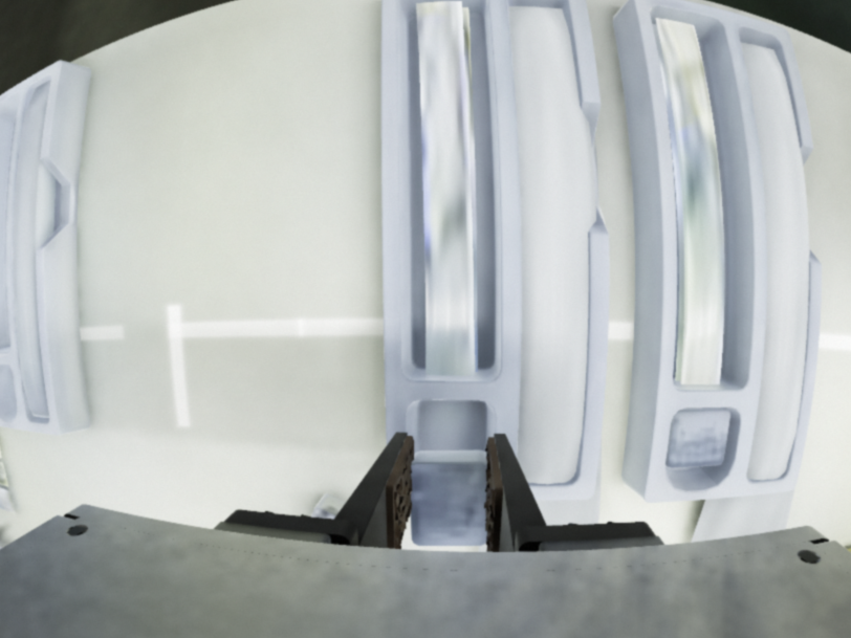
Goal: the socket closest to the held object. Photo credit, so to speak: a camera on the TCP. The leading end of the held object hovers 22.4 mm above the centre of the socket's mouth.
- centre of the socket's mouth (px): (449,442)
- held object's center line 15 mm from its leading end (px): (449,504)
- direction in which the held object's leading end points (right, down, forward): [0.13, -0.10, 0.99]
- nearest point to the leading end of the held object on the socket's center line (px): (446,461)
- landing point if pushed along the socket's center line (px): (453,467)
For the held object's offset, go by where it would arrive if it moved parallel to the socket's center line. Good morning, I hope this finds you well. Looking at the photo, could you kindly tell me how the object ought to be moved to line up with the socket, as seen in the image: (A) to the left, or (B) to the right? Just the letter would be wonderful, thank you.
A
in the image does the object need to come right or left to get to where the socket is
left
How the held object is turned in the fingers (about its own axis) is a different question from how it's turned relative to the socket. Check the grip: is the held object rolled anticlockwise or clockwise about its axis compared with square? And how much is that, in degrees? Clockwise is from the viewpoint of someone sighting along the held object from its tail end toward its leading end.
anticlockwise, 2°
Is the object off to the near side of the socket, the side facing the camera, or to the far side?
far
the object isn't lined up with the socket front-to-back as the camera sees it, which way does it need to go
forward, toward the camera
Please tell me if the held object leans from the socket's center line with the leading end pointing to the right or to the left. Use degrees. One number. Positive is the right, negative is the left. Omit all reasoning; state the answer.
0
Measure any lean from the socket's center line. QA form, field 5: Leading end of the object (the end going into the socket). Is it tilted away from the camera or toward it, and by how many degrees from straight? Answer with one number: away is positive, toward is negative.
4°
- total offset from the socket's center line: 12 mm
